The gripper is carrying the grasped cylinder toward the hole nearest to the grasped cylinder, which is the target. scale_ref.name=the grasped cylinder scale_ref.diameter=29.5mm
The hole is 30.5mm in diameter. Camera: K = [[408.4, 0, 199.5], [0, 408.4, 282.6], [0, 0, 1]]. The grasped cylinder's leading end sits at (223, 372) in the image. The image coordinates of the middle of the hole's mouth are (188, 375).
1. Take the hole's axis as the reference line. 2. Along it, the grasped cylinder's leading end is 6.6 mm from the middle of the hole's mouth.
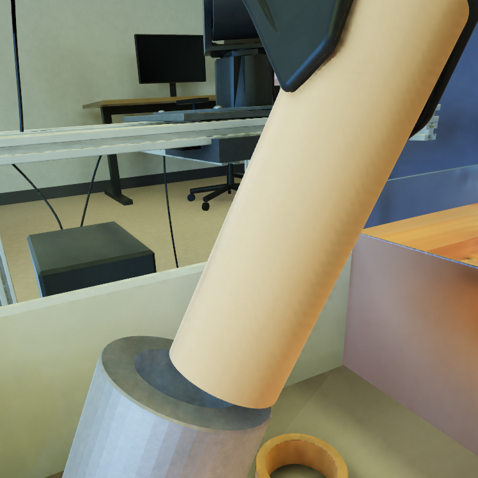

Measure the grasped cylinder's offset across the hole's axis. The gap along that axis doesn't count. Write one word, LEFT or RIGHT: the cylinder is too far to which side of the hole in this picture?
RIGHT
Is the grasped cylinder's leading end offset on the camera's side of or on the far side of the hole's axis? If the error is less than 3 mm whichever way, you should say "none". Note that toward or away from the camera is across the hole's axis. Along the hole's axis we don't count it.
Camera's side
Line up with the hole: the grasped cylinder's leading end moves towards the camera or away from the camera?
Away
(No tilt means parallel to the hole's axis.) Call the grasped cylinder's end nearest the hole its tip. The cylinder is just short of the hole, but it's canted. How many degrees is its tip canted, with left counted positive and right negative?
+4°
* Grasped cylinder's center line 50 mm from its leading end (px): (309, 186)
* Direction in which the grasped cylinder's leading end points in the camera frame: [-0.38, 0.90, 0.21]
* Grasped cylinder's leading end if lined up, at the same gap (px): (195, 353)
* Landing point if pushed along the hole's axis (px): (214, 394)
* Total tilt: 4°
